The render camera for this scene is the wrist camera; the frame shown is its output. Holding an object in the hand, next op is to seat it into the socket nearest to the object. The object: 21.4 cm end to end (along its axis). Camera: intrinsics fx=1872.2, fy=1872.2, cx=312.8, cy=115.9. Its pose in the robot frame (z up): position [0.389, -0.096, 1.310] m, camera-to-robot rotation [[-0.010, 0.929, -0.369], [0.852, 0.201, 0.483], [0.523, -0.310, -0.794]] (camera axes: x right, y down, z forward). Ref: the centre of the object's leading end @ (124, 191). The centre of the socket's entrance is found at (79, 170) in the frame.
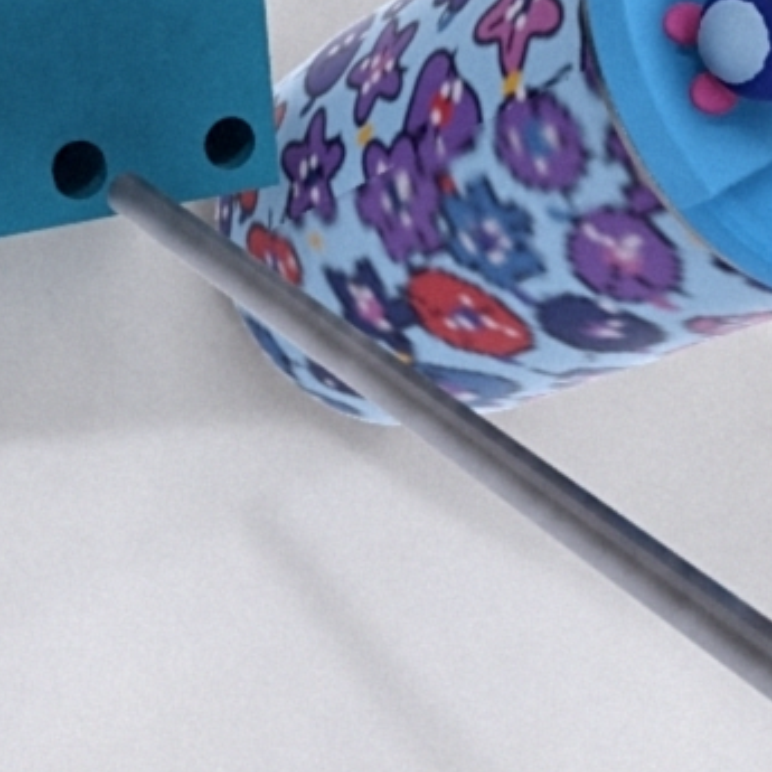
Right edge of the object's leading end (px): (143, 188)
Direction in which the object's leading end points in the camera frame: [-0.57, -0.29, 0.77]
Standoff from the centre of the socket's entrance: 2.49 cm
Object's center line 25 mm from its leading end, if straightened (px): (184, 236)
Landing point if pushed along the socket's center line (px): (74, 153)
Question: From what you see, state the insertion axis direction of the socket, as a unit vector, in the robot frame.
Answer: [-0.51, 0.06, -0.86]
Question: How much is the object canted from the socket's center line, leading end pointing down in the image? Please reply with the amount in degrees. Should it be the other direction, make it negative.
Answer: -7.1
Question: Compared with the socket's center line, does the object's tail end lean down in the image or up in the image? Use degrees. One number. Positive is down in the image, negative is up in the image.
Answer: 7.1
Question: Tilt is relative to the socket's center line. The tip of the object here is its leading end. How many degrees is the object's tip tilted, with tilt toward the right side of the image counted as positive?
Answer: -11.5°
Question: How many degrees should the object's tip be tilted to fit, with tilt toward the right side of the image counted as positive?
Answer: 11.5°
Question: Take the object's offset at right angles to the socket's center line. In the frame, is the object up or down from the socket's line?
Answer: It's up from the line in the frame.
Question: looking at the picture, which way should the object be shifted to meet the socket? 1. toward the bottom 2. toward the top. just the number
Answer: 1
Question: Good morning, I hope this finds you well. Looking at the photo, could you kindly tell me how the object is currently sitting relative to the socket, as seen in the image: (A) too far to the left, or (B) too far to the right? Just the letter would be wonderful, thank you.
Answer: A
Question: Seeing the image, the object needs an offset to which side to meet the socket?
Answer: The right
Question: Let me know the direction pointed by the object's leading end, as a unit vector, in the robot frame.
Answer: [-0.55, -0.17, -0.82]
